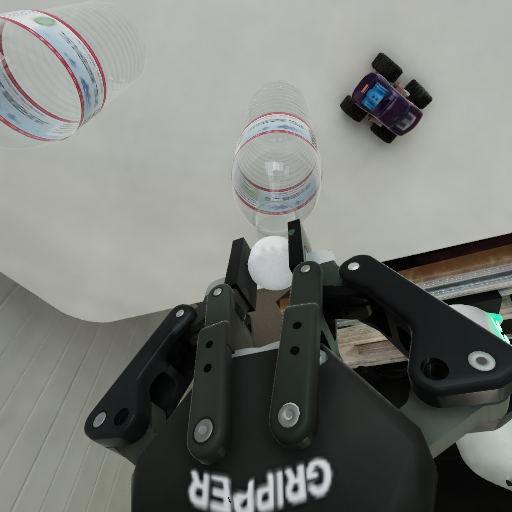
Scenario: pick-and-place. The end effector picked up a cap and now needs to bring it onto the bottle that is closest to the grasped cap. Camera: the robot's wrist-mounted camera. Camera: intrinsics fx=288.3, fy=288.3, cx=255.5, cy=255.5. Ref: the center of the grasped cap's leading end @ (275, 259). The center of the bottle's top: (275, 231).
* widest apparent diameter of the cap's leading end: 51 px
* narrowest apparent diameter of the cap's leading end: 45 px
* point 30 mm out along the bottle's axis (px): (275, 271)
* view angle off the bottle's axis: 40°
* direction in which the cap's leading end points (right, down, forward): [0.14, -0.46, 0.88]

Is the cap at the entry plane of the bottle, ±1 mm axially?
no
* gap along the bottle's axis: 13 mm
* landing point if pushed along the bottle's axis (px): (275, 242)
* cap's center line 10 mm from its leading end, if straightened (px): (275, 272)

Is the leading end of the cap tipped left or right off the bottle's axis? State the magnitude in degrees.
right, 5°

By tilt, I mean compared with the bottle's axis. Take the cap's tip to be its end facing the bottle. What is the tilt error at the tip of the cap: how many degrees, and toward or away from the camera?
18° away from the camera

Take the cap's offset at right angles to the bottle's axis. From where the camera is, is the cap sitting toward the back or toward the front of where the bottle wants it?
back
